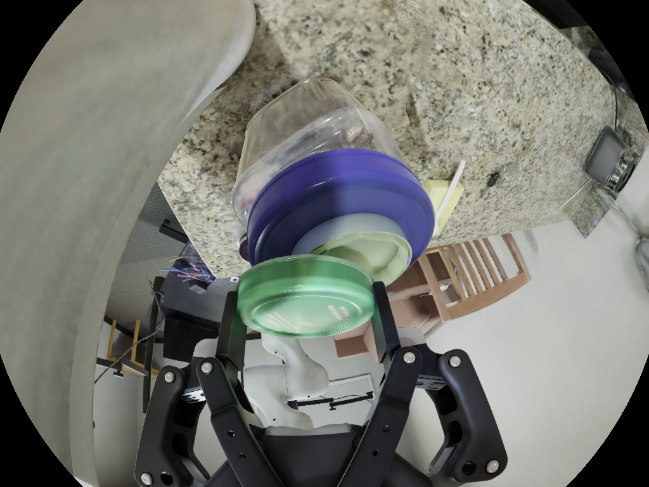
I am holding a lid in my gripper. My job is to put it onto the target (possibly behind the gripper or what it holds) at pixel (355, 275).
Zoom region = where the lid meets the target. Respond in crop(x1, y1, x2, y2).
crop(120, 50, 460, 390)
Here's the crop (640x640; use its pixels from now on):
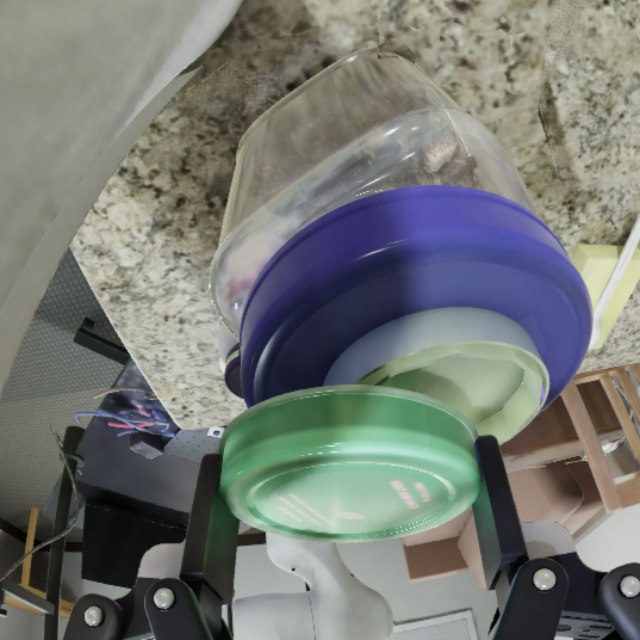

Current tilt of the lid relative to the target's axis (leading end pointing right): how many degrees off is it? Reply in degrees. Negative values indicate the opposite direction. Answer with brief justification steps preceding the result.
Leading end at (349, 460)
10 mm back along its center line: (350, 492)
If it were straight, that would be at (354, 492)
The difference has a component of 3.7 px left
At about 3.68 px/mm, that's 3.7 / 3.68 = 1.0 mm
Its rear end leans asin(1.0 / 10) = 6° that way, so its leading end points right
Final answer: +6

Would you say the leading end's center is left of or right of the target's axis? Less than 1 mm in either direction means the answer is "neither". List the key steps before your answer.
Leading end at (349, 460), target at (442, 424)
Gap along the axis ≈ 5.8 mm
Pushed straight on, it lands at (346, 442)
Its miss has a component of 97.9 px left
Scale that way ≈ 3.48 px/mm
Offset = 97.9 / 3.48 = 28.1 mm
Final answer: Left
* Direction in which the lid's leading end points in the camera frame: [-0.07, -0.78, 0.62]
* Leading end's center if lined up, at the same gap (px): (447, 441)
